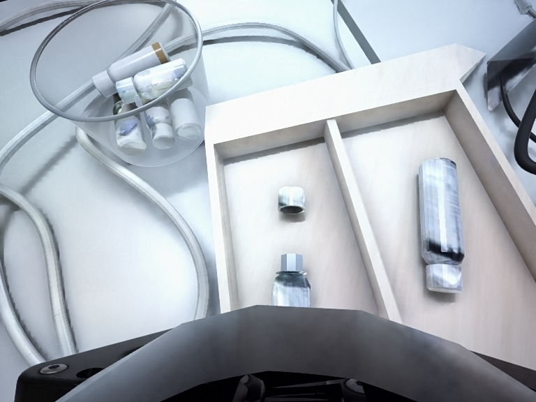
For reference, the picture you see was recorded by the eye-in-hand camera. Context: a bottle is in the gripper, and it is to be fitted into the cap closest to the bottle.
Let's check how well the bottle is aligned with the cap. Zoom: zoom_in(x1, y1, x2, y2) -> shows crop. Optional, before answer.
zoom_in(210, 170, 400, 360)
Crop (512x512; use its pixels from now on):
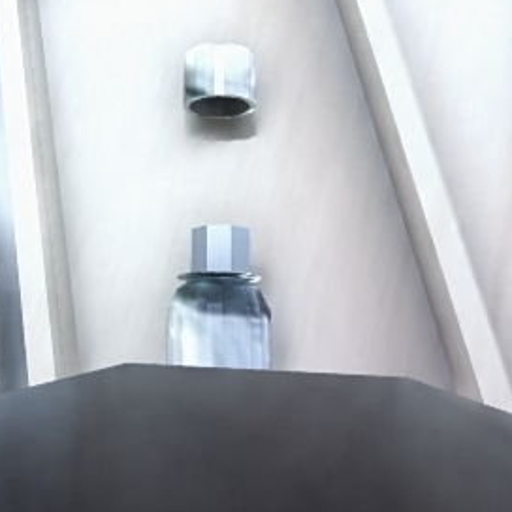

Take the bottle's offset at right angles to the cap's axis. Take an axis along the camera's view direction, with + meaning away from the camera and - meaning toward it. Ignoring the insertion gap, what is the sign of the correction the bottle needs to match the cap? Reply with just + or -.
+
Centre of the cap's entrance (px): [219, 106]
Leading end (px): [220, 231]
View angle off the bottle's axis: 77.9 degrees
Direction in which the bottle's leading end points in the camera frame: [0.02, -0.92, 0.38]
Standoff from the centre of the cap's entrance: 31.8 mm
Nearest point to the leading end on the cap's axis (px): [220, 238]
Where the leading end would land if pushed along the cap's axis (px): [220, 93]
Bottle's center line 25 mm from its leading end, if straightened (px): [221, 352]
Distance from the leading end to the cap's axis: 9.0 mm
